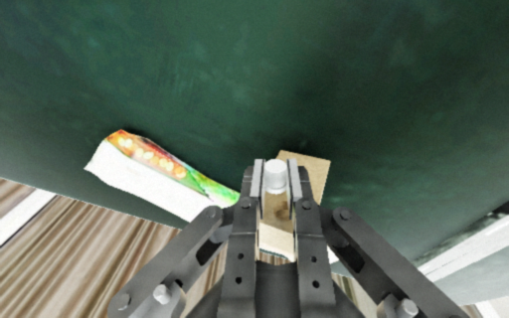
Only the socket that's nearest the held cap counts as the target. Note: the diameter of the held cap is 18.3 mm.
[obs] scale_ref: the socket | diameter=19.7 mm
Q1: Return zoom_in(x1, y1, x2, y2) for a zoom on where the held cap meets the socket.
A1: zoom_in(220, 140, 320, 240)
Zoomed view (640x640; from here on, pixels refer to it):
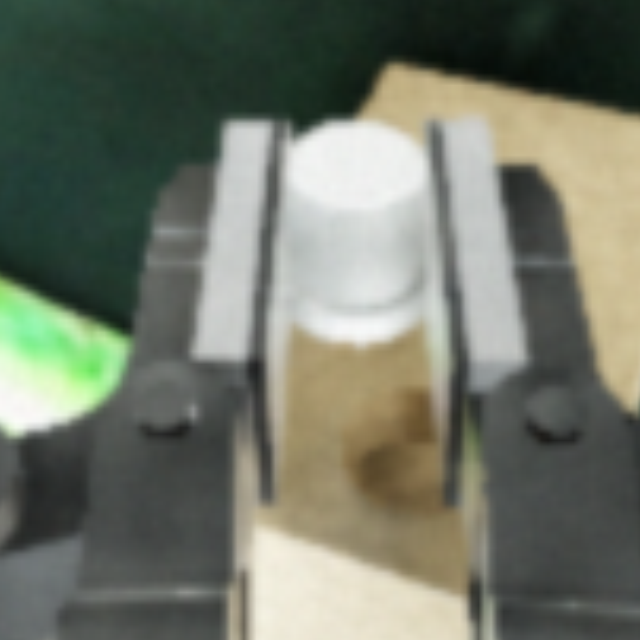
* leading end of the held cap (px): [353, 286]
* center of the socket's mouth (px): [418, 448]
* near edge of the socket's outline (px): [417, 516]
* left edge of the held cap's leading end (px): [274, 281]
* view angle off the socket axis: 37.0°
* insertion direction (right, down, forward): [0.05, 0.78, 0.63]
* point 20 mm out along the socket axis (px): [425, 343]
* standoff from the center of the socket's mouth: 27 mm
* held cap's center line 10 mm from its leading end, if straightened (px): [354, 223]
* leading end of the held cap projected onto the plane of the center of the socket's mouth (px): [351, 429]
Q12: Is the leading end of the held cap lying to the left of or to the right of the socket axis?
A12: left
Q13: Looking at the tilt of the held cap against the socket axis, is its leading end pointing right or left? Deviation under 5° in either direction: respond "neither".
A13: neither
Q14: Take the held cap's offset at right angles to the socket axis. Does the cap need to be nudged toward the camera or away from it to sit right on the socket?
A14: Toward it
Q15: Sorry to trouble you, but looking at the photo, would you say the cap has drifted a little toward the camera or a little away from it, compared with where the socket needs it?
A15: away
